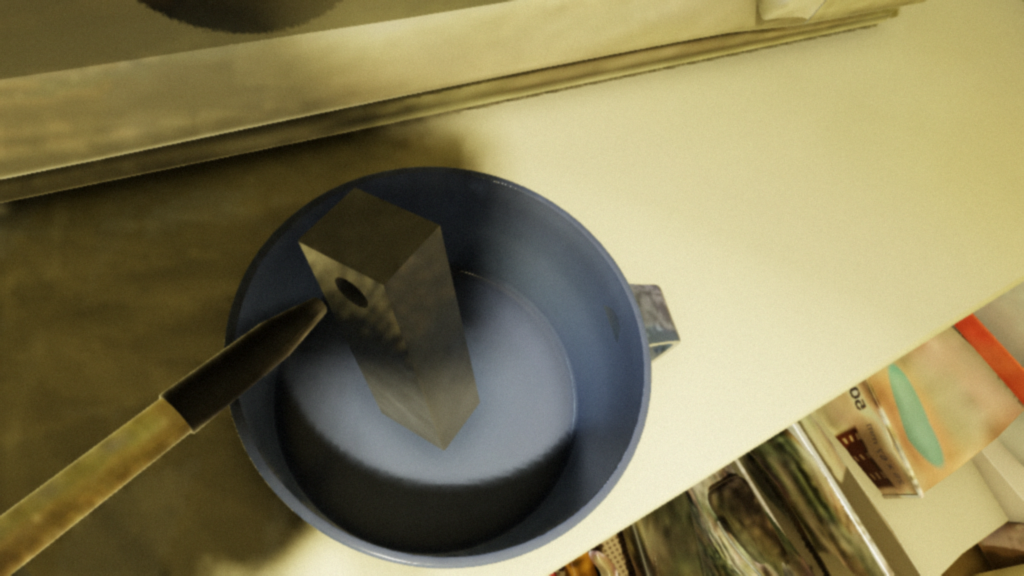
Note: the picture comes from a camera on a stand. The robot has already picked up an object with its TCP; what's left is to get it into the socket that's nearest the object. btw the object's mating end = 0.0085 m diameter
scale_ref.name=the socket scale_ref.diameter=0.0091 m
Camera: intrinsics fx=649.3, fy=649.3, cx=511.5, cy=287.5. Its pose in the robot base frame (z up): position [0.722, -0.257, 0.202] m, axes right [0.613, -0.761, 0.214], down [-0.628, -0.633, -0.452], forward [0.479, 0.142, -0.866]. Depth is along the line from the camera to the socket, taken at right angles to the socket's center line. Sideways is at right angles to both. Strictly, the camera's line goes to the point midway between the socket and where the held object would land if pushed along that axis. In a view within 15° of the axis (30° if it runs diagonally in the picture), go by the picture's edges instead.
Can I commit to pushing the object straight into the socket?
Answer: Not yet. Tilt the object's back end 7 degrees right and 5 degrees to the far side, pivoting on its leading end. Shift the object 3 mm right and 2 mm to the far side. Then push it straight in.

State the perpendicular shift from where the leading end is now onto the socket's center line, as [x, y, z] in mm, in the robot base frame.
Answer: [0.2, -2.0, -3.1]

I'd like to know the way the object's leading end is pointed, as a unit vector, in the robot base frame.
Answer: [0.99, -0.01, -0.12]

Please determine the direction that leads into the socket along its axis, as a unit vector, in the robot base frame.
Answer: [1.00, 0.09, 0.00]

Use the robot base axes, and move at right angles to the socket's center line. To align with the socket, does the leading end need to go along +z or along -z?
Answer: -z

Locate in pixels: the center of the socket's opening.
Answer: (351,292)

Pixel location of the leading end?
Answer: (320,304)

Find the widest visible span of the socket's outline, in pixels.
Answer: 43 px

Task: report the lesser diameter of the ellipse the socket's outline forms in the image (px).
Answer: 14 px

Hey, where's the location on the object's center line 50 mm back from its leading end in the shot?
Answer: (88,482)

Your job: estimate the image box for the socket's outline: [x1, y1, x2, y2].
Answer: [334, 277, 368, 307]

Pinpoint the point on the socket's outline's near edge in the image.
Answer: (356,287)

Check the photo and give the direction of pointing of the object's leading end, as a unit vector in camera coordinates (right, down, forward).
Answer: [0.59, -0.56, 0.58]

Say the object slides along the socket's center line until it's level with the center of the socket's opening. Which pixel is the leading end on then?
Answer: (344,280)
